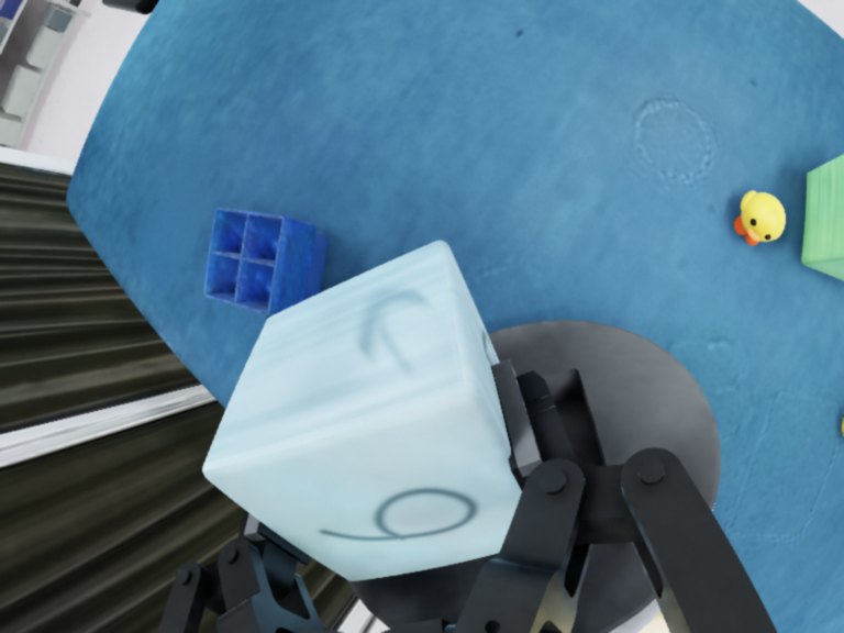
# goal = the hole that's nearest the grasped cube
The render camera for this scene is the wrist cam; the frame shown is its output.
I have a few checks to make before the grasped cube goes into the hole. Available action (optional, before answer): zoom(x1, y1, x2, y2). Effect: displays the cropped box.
zoom(130, 113, 650, 633)
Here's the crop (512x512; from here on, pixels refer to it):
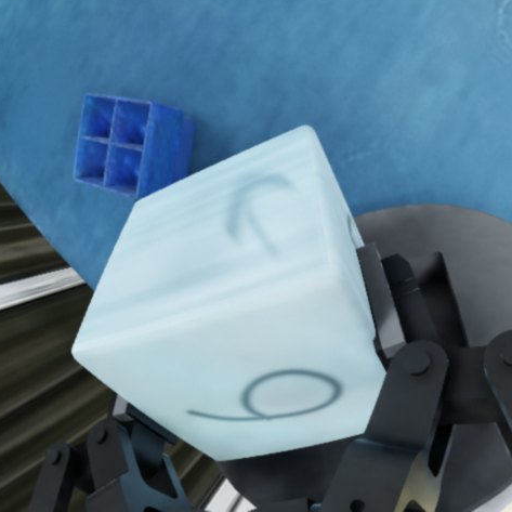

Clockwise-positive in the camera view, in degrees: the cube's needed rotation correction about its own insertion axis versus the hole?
7°

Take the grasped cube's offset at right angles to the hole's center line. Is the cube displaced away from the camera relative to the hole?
No

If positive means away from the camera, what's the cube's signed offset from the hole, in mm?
-8 mm

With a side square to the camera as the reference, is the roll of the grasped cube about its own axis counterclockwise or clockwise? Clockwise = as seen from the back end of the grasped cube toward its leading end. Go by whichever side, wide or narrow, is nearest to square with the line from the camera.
Clockwise

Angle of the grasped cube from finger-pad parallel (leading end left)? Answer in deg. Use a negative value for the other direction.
+1

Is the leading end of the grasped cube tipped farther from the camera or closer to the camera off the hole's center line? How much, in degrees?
Farther, 1°

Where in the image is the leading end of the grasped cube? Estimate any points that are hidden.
(303, 362)

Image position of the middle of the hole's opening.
(373, 332)

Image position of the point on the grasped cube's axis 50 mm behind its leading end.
(239, 273)

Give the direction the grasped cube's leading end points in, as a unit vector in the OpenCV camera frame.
[0.40, 0.77, 0.50]

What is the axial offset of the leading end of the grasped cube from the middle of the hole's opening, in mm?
16 mm

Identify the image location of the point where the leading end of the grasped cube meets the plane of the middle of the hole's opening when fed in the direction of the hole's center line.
(318, 381)

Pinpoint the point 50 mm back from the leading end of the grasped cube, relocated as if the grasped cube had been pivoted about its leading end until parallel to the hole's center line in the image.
(239, 272)

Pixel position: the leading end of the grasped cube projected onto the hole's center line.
(363, 310)
